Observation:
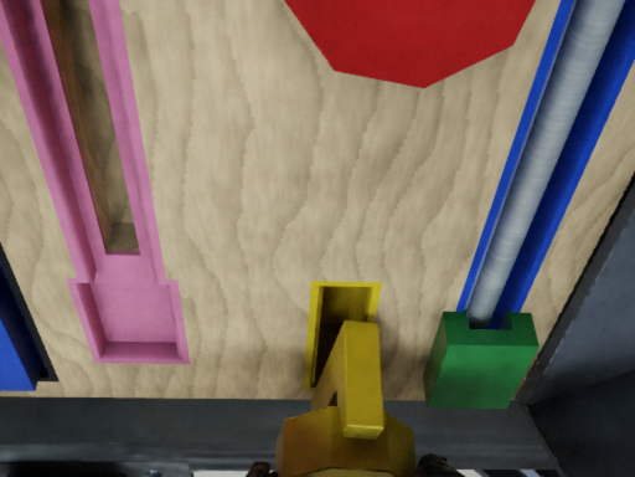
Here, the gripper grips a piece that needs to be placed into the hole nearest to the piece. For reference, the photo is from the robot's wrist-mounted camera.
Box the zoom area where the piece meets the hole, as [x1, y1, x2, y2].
[220, 157, 540, 477]
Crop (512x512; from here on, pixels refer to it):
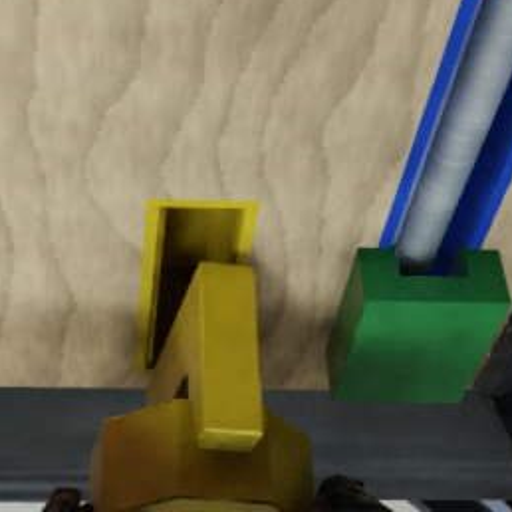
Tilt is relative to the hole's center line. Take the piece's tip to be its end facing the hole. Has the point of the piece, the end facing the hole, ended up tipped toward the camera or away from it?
Toward the camera
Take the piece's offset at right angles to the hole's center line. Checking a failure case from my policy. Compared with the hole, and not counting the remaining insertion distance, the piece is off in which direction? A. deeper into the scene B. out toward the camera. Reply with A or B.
A
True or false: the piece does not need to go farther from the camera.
True
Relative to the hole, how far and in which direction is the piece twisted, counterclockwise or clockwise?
It's twisted 8° clockwise.
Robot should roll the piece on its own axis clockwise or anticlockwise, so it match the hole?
anticlockwise
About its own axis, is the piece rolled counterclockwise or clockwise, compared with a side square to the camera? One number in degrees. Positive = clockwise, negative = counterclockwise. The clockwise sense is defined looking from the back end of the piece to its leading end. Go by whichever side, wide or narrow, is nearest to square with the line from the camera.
13
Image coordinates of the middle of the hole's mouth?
(190, 296)
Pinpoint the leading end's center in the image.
(196, 331)
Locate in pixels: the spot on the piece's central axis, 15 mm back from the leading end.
(198, 437)
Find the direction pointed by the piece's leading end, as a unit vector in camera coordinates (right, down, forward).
[0.00, -0.80, 0.60]
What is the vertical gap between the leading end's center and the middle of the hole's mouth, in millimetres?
1.8
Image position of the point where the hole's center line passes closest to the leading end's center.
(191, 307)
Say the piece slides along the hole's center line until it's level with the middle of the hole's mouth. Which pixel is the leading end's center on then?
(195, 319)
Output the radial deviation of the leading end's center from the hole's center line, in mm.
6.0
